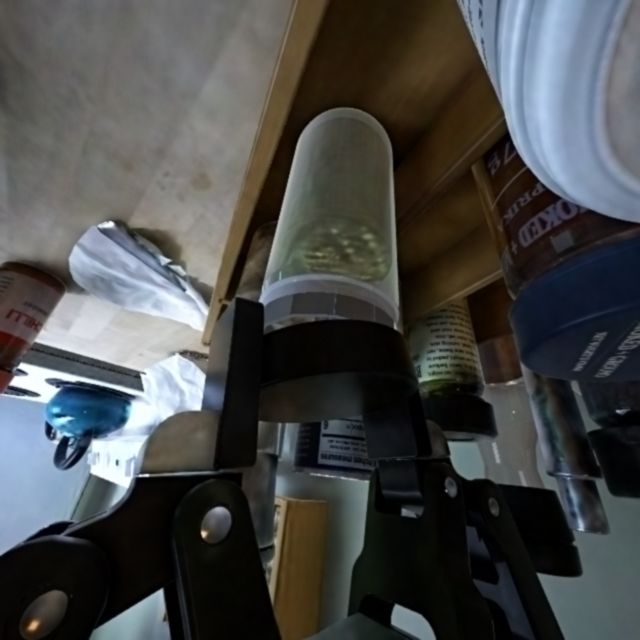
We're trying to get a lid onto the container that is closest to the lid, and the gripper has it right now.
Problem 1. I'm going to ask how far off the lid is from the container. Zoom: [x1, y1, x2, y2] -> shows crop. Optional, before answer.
[110, 170, 390, 450]
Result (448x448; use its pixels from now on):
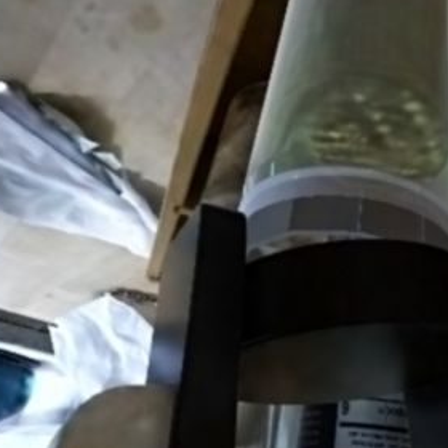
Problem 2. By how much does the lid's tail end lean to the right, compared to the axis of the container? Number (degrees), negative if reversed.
12
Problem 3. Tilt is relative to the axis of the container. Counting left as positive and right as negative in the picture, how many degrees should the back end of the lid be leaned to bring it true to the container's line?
12°
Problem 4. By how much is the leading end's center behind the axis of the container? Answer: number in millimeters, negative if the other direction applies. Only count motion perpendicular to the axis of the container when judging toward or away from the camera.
-4
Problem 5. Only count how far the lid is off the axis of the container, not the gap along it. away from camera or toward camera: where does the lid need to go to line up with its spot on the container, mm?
away from camera, 4 mm
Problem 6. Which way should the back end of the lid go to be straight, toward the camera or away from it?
Away from the camera, by 2°.
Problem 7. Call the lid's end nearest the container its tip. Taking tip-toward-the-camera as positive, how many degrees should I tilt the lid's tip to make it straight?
2 degrees
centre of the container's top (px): x=343, y=285
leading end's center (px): x=339, y=307
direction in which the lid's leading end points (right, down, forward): [-0.11, -0.85, 0.51]
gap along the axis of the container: 6 mm
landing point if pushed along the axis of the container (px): x=342, y=278
